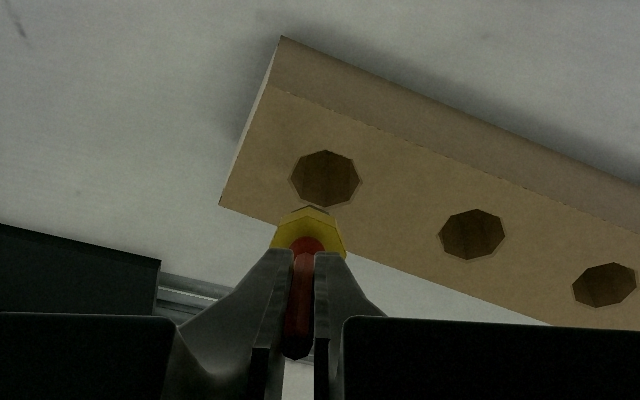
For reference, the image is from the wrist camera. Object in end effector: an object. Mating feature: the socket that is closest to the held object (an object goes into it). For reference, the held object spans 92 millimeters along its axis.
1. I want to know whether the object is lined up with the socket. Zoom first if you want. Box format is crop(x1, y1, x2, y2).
crop(140, 90, 450, 400)
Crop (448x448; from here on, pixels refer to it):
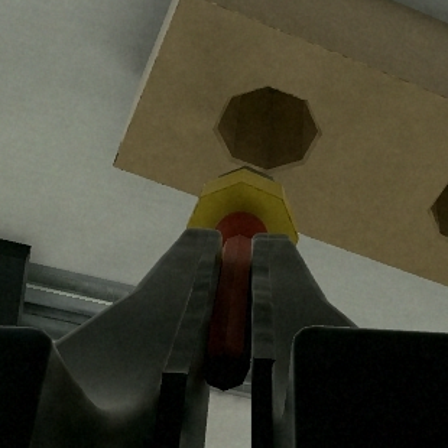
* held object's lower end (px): (245, 202)
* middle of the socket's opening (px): (267, 131)
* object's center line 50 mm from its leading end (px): (236, 270)
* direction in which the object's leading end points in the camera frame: [0.01, -0.19, 0.98]
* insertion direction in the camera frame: [0.06, -0.59, 0.80]
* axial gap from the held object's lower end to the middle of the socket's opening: 29 mm
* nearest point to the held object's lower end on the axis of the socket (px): (260, 203)
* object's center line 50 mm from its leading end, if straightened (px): (225, 374)
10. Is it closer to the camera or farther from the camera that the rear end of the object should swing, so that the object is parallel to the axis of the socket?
farther
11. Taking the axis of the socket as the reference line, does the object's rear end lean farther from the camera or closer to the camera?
closer
